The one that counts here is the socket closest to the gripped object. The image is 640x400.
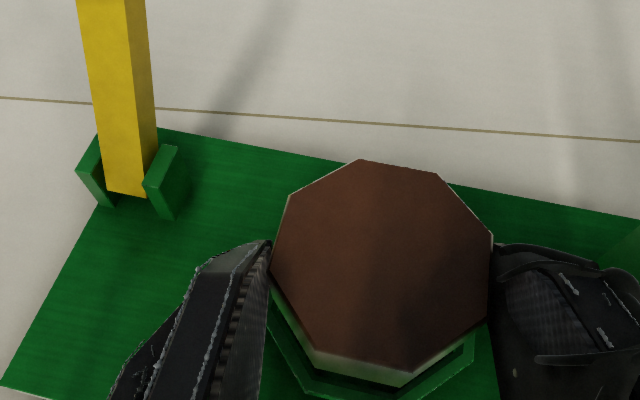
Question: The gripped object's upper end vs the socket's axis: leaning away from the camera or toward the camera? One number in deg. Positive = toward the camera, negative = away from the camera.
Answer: 1

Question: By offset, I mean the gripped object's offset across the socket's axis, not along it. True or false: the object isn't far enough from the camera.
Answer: True

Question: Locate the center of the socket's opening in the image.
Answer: [371, 293]

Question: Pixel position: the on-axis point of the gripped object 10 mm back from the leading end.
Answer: [378, 266]

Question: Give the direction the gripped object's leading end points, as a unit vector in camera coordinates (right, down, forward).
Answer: [0.00, 0.50, 0.87]

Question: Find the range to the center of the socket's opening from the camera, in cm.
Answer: 12.7 cm

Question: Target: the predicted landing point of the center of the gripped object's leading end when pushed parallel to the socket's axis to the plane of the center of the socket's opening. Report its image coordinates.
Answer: [368, 300]
